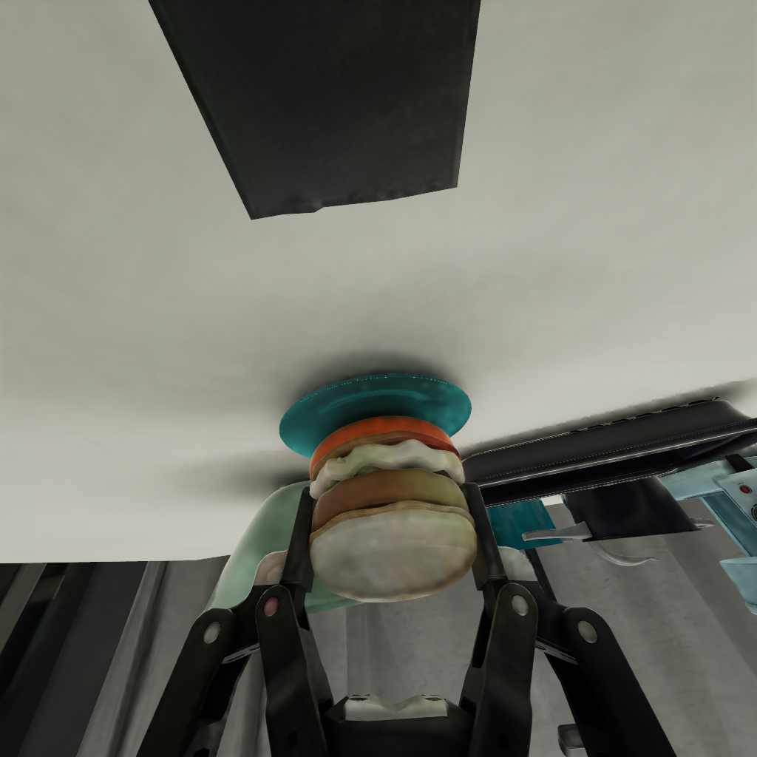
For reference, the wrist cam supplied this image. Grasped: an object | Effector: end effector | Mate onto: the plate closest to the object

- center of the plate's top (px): (377,432)
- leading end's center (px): (382,458)
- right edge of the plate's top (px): (469,419)
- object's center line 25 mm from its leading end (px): (388,504)
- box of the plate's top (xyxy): [278, 375, 471, 463]
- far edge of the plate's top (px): (382,461)
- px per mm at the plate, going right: 1.8
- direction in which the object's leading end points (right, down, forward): [-0.10, -0.65, 0.75]
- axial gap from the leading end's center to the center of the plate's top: 11.5 mm
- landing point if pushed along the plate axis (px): (380,438)

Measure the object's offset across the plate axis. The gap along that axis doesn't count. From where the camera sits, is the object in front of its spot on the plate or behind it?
behind

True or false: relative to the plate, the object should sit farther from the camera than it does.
False

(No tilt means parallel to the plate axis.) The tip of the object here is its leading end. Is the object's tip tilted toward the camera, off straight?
No.
